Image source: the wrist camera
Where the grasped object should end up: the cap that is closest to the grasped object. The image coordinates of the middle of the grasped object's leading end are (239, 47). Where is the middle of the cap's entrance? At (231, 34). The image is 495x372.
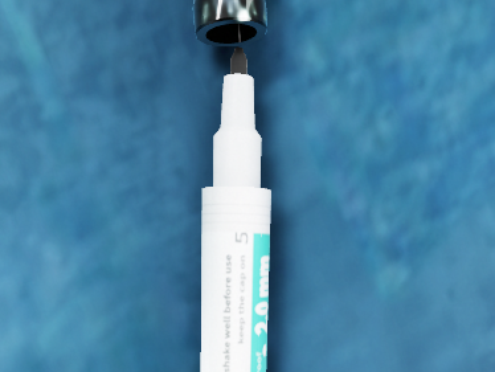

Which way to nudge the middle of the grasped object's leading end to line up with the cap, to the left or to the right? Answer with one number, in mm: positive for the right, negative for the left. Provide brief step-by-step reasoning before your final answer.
Leading end at (239, 47), cap at (231, 34)
Gap along the axis ≈ 2.4 mm
Pushed straight in, it lands at (238, 36)
Its miss has a component of 6.7 px to the right
Scale that way ≈ 4.4 px/mm
Offset = 6.7 / 4.4 = 1.5 mm
Answer: -1.5
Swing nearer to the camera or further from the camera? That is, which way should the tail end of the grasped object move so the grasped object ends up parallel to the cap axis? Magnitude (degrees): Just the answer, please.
0°
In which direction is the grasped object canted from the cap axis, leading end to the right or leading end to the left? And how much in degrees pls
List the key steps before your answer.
Leading end at (239, 47)
50 mm back along its center line: (235, 268)
If it were straight, that would be at (255, 267)
The difference has a component of 20.2 px to the left
At about 4.09 px/mm, that's 20.2 / 4.09 = 4.9 mm
Its tail end leans asin(4.9 / 50) = 6° that way, so its leading end points to the right
Answer: right, 6°
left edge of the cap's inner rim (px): (205, 36)
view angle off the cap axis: 71°
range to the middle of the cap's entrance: 14.9 cm
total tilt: 6°
